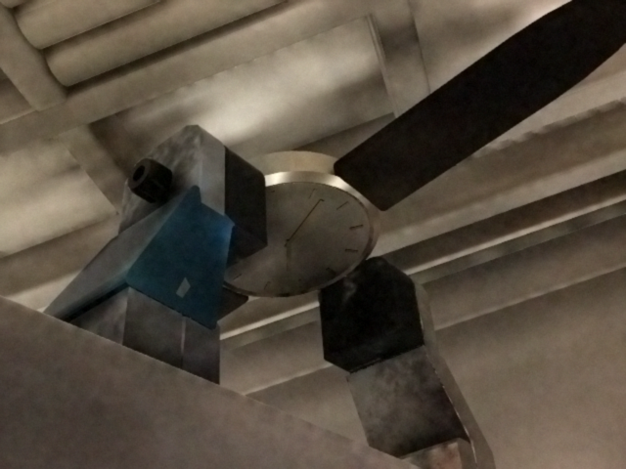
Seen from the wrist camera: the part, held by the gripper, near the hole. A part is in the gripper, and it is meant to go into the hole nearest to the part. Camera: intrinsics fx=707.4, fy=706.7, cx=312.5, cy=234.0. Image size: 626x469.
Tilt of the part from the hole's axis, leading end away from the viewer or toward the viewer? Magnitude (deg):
0°
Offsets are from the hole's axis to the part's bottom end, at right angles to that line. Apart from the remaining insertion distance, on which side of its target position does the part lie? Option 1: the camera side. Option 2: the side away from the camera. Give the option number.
1
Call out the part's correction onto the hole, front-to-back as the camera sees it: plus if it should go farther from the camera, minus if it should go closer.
+16.5 mm
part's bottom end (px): [282, 213]
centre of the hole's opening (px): [262, 139]
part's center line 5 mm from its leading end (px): [286, 232]
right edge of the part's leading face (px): [369, 195]
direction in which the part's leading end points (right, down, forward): [-0.17, -0.74, 0.65]
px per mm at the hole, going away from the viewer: 3.1
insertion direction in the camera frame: [-0.19, -0.73, 0.65]
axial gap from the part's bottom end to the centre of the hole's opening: 41.1 mm
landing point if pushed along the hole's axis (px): [253, 84]
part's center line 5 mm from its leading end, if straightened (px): [287, 232]
